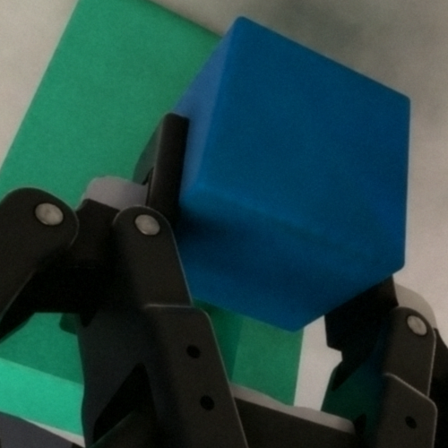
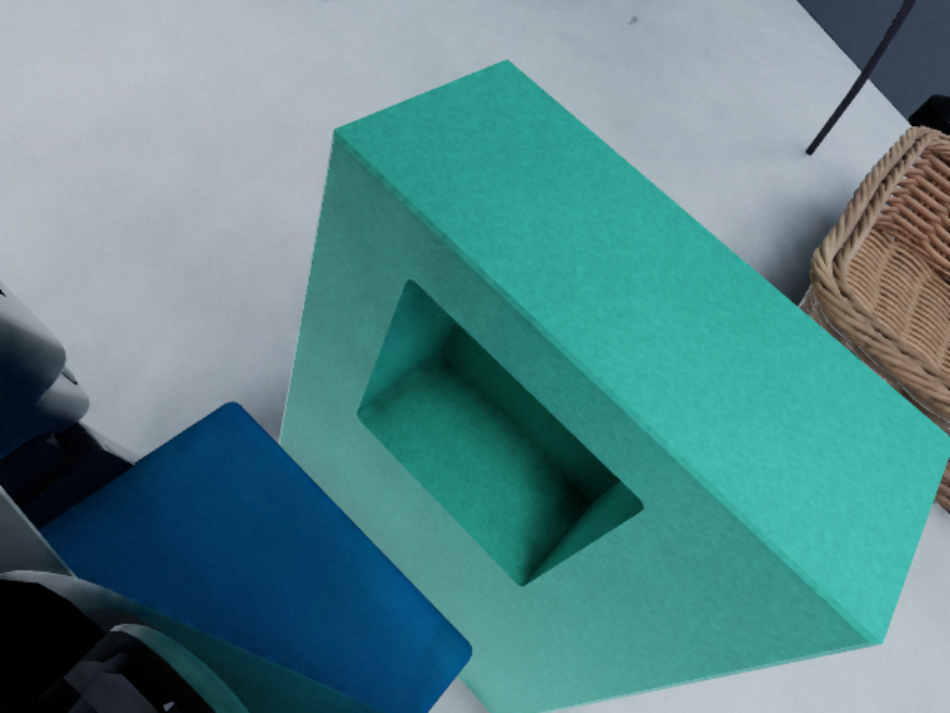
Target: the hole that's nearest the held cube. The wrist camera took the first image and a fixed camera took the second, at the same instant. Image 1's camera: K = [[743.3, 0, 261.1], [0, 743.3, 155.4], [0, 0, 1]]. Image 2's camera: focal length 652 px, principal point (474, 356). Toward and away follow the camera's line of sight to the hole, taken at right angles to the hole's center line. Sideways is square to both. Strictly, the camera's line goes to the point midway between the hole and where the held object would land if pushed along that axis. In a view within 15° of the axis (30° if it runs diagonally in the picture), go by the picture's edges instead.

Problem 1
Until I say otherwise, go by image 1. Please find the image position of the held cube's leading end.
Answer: (227, 223)
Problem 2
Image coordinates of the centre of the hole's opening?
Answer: (168, 277)
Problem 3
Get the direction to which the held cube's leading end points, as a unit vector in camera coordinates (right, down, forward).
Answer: [-0.46, 0.47, 0.76]
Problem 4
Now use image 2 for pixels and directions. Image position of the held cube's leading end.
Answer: (328, 565)
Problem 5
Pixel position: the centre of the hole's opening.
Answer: (472, 452)
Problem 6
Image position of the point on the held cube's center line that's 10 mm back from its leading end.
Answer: (281, 609)
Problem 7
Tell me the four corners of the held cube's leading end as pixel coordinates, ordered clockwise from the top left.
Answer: (234, 393), (480, 648), (400, 696), (231, 512)
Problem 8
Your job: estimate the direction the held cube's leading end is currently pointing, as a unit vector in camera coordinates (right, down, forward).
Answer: [0.62, -0.51, 0.59]
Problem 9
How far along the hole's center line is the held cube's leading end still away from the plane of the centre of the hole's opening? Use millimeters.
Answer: 32.3 mm
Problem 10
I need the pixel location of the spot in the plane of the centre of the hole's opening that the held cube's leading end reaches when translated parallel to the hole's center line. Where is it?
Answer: (453, 451)
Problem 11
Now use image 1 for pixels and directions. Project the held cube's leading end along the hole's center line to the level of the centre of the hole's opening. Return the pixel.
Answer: (181, 266)
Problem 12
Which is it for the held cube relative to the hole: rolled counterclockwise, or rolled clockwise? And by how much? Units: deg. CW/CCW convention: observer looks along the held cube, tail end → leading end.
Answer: counterclockwise, 1°
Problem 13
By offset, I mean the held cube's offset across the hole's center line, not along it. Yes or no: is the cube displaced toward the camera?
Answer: No
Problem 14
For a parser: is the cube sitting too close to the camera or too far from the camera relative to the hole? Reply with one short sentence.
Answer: It is too far from the camera.
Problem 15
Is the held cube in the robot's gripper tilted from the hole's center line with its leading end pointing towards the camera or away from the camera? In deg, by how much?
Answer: away, 1°
